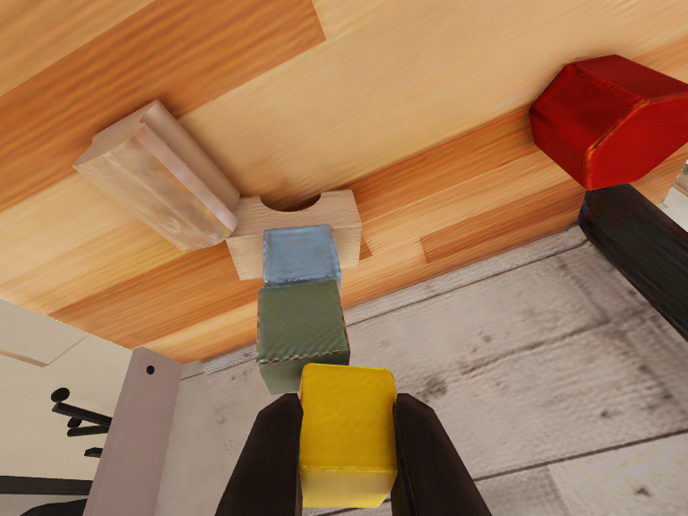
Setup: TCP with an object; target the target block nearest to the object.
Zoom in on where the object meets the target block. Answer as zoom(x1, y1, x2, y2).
zoom(210, 266, 460, 516)
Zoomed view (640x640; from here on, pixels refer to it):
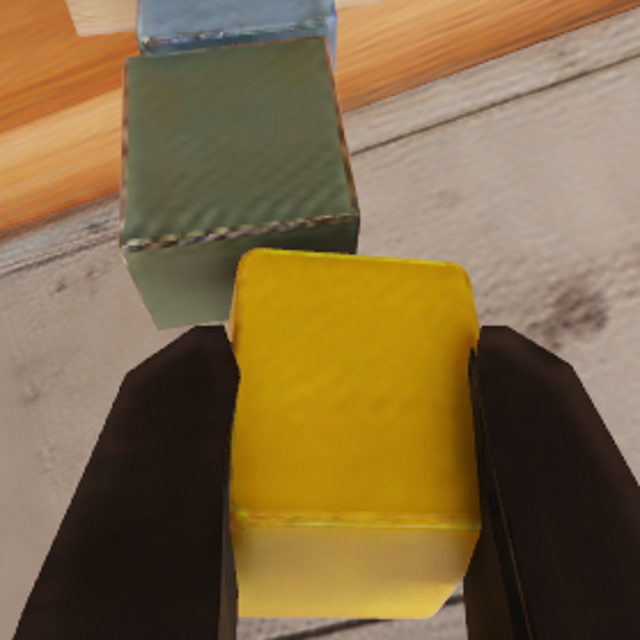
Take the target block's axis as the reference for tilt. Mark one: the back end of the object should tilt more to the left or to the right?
right
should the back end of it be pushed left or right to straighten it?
right
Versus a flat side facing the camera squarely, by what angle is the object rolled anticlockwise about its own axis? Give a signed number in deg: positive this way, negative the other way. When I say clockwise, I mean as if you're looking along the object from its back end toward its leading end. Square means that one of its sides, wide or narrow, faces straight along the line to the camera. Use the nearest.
-10.8
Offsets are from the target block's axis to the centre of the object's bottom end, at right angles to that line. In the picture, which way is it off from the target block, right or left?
right
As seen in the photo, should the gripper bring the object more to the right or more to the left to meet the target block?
It should bring it more to the left.
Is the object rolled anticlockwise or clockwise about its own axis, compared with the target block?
clockwise
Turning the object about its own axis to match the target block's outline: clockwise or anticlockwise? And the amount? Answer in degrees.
anticlockwise, 9.7°
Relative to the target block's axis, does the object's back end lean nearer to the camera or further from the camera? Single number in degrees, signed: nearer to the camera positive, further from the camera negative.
10.6
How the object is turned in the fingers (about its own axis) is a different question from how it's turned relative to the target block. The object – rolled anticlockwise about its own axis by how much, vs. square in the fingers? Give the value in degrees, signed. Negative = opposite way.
-8.4
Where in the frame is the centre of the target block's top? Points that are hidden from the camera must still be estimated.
(249,279)
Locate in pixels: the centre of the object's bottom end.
(336,314)
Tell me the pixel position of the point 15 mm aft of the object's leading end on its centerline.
(340,433)
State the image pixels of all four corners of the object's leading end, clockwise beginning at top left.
(241,242), (467,259), (414,373), (221,363)
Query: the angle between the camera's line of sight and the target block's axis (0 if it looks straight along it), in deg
68.2°
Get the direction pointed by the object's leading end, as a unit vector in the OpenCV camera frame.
[-0.04, -0.61, 0.79]
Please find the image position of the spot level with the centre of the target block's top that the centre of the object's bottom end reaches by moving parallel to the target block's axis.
(330,271)
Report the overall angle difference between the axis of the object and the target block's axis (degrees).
12.6°
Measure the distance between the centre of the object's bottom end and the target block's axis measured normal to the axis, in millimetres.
11.2 mm
